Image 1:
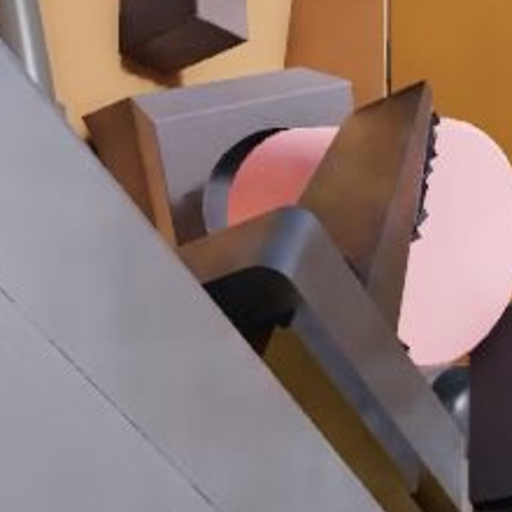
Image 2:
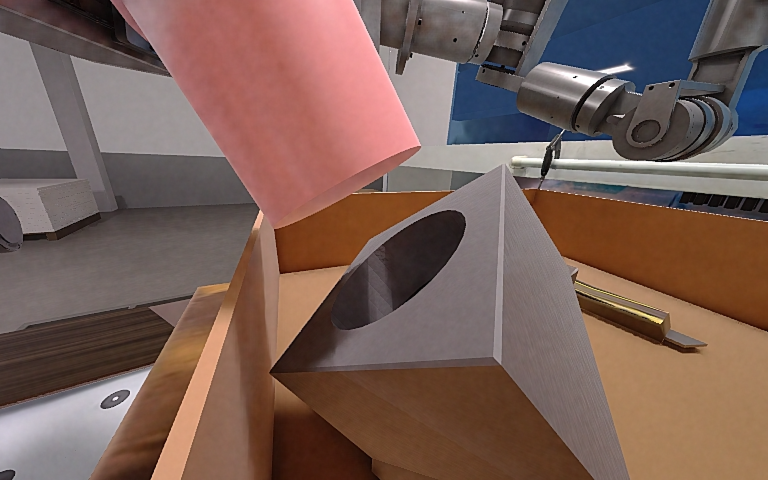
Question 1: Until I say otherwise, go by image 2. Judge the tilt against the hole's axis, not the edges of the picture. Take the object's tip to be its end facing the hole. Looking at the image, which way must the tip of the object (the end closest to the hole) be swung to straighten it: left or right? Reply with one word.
right
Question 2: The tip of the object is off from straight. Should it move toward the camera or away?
away
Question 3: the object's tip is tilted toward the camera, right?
yes
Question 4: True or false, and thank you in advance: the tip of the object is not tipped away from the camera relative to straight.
True
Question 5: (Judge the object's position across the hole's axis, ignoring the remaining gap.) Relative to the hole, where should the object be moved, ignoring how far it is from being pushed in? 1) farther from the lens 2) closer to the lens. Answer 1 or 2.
2
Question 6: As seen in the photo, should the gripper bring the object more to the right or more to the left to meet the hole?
It should bring it more to the left.
